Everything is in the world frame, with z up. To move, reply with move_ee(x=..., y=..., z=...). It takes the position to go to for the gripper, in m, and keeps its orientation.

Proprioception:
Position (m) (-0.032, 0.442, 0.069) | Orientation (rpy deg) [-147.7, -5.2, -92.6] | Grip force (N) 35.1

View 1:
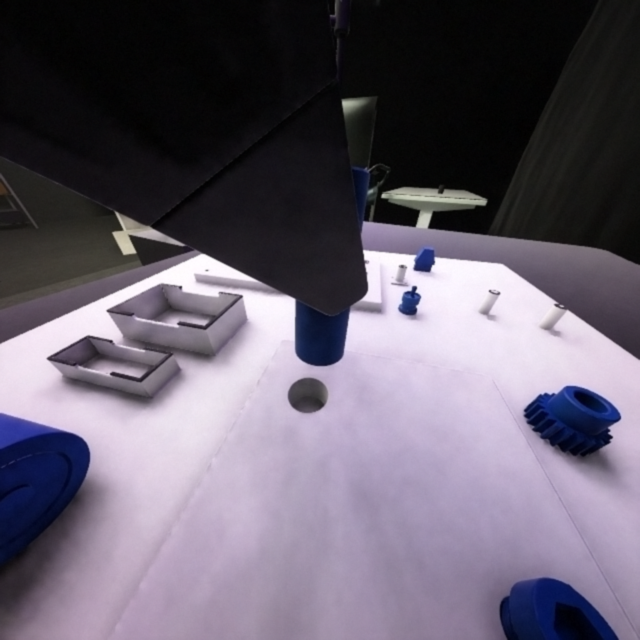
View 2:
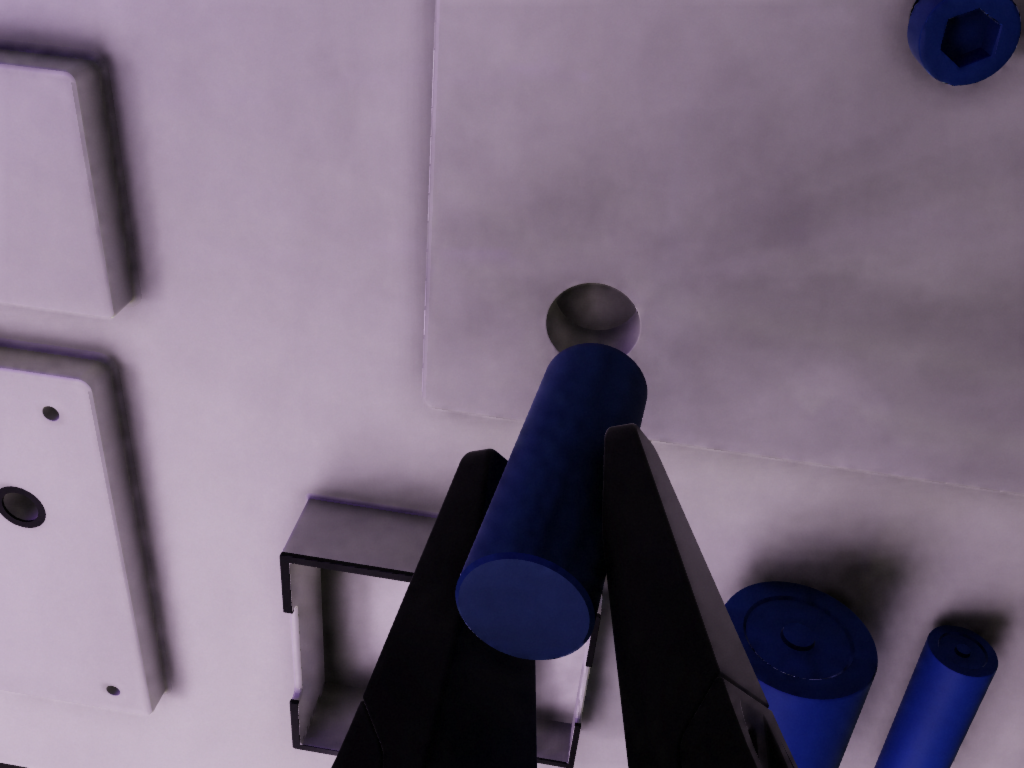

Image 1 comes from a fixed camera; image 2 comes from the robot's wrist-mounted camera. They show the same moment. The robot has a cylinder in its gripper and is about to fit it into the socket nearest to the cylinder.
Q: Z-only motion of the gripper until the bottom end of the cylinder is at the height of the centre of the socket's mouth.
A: move_ee(x=-0.032, y=0.442, z=0.042)
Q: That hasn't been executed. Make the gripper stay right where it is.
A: move_ee(x=-0.032, y=0.442, z=0.069)
